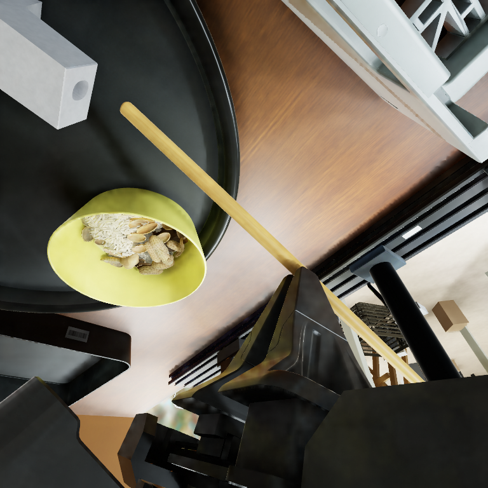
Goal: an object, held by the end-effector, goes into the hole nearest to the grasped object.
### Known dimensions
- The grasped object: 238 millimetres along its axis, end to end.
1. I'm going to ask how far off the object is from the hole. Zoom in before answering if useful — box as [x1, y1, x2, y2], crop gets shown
[70, 10, 200, 140]
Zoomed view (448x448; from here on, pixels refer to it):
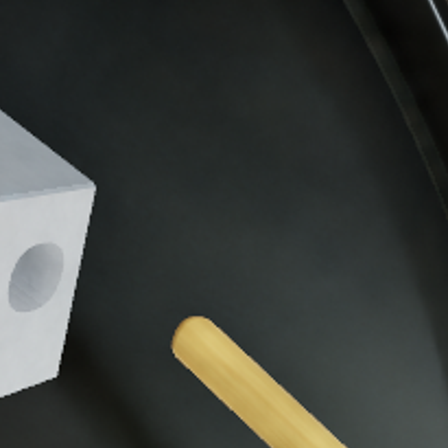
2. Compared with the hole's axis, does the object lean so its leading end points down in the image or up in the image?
up
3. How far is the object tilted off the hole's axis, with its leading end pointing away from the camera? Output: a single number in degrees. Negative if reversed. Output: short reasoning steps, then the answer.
If it were straight, the object would be seen about 67° from end-on
It's seen about 60° from end-on
Its rear end leans 67 - 60 = 7° toward the camera, so its leading end points away from the camera
Answer: 7
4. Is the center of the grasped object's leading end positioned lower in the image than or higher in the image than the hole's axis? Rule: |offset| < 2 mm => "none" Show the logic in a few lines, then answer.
Leading end at (186, 332), hole at (36, 278)
Gap along the axis ≈ 19.9 mm
Pushed straight in, it lands at (64, 238)
Its miss has a component of 48.0 px up in the image
Scale that way ≈ 7.15 px/mm
Offset = 48.0 / 7.15 = 6.7 mm
Answer: higher
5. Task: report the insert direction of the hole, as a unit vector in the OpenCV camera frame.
[-0.80, -0.58, -0.18]
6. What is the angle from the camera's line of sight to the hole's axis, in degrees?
61
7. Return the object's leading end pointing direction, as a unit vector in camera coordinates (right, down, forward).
[-0.73, -0.68, -0.06]
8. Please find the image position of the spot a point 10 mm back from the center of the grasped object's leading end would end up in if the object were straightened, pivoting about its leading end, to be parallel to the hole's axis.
(246, 377)
